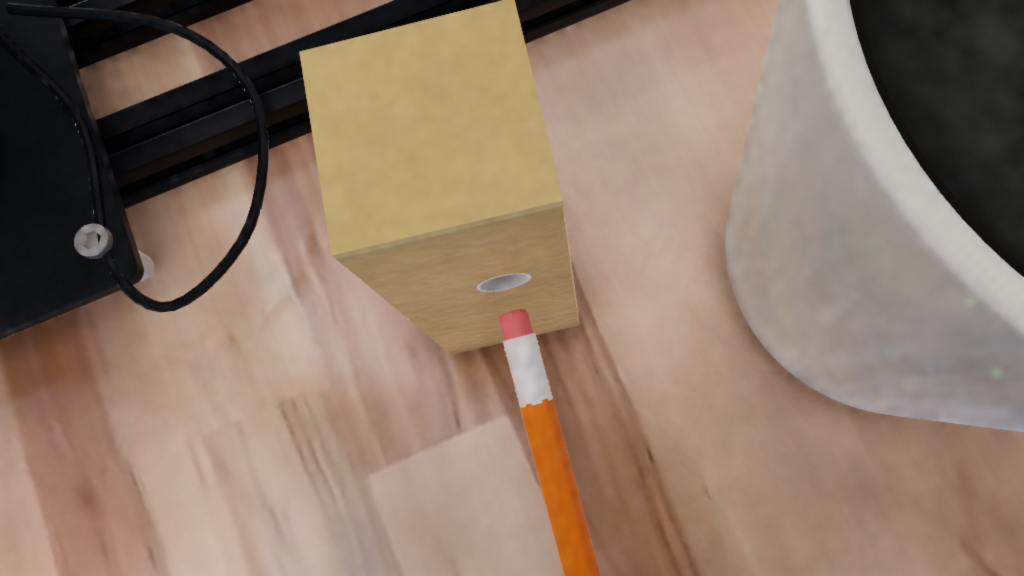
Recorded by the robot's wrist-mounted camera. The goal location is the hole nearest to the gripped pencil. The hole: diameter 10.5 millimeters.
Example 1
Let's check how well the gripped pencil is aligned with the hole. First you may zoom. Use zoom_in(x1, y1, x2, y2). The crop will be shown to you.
zoom_in(360, 220, 600, 460)
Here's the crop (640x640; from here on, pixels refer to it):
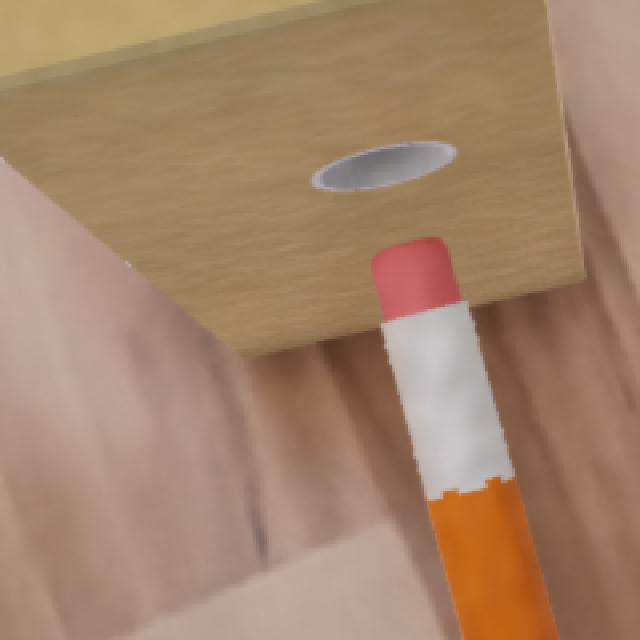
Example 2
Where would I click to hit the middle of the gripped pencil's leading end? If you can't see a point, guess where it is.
(405, 243)
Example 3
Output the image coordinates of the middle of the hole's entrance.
(384, 167)
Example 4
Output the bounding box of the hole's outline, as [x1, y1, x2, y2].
[318, 144, 449, 188]
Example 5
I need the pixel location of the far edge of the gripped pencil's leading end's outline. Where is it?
(405, 245)
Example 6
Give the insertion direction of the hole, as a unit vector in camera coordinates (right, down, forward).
[-0.21, -0.95, 0.25]
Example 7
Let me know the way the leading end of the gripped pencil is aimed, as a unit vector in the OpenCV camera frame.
[-0.26, -0.96, 0.07]
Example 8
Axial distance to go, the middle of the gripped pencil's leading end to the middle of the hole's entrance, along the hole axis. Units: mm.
6.5 mm
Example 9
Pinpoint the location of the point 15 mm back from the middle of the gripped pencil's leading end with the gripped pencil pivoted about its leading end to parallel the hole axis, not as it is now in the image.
(446, 431)
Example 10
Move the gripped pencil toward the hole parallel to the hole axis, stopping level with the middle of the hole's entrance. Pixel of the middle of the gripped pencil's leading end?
(388, 164)
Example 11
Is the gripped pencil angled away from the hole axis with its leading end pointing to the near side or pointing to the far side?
near side
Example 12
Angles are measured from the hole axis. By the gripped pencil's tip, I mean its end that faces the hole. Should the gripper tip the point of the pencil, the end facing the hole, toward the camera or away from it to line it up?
Away from it
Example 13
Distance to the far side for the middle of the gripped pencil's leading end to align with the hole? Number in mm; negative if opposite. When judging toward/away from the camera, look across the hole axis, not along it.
0.4
